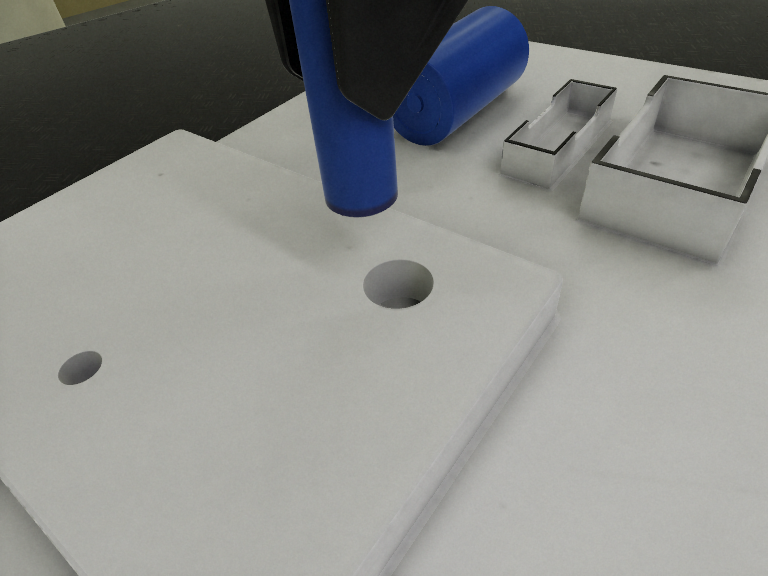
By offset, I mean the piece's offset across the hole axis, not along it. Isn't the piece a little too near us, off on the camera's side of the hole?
No
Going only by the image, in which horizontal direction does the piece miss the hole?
Leftward
